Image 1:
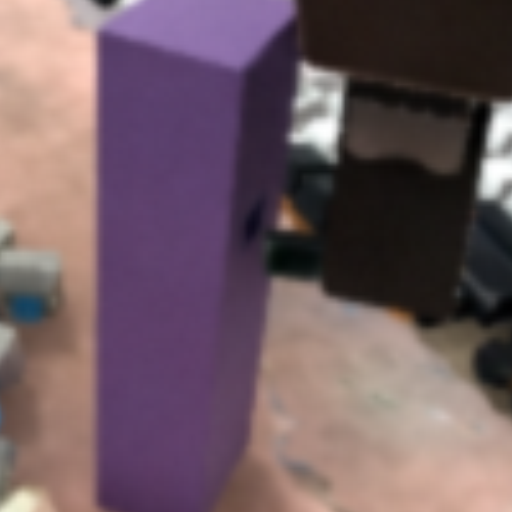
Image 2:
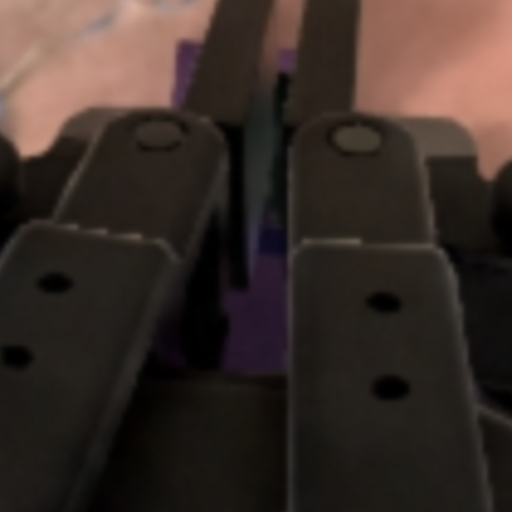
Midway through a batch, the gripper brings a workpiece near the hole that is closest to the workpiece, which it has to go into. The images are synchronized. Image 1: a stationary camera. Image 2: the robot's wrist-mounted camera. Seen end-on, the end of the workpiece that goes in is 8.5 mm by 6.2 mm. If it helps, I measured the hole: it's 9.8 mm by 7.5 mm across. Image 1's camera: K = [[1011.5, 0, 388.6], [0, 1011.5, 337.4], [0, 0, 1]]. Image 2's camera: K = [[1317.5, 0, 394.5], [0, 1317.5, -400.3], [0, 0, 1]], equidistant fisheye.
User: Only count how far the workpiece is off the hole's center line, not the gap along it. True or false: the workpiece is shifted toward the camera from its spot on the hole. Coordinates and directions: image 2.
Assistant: False
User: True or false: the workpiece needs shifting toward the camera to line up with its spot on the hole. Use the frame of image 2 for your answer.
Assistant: True
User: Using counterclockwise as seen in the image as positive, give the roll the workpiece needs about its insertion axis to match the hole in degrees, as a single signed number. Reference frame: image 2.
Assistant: 9.9
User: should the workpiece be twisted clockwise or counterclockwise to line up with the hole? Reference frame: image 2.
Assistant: counterclockwise
